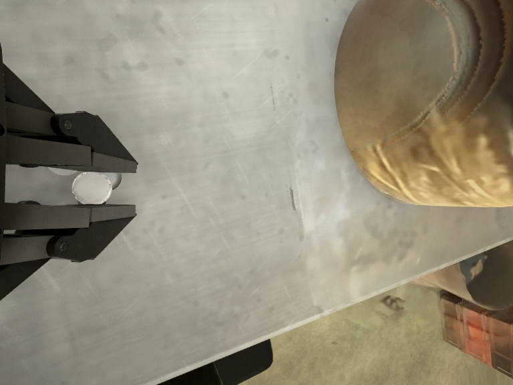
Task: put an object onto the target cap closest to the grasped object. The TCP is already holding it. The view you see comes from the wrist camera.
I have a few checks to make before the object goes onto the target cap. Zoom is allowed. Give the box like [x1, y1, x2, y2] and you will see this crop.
[50, 140, 150, 240]
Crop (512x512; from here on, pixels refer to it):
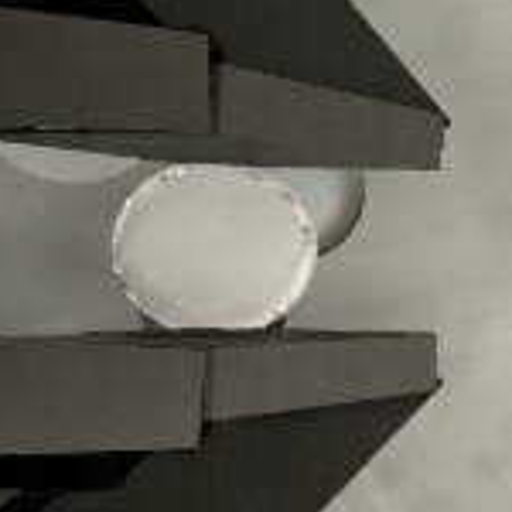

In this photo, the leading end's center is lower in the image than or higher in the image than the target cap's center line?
Lower

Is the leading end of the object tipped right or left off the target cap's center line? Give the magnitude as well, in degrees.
Can't tell exactly from this view: somewhere between 12 degrees left and 20 degrees right. I'd look again from closer, or from another side.

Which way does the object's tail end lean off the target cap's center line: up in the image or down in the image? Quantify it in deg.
Hard to tell from this view: probably between 8 degrees up and 28 degrees down. I'd look again from closer, or from another side.
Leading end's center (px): x=218, y=247
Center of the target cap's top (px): x=279, y=188
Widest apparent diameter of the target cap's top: 176 px
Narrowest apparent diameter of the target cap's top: 154 px
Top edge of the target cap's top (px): x=276, y=110
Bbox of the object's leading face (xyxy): [113, 159, 316, 335]
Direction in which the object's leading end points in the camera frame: [-0.47, -0.04, 0.88]
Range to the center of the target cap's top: 20.5 cm

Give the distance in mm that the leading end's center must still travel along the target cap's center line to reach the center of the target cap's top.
Unclear from nearly end-on: roughly 13 to 34 mm. A side view would settle it.
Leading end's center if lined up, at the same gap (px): x=256, y=191
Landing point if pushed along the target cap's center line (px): x=245, y=238
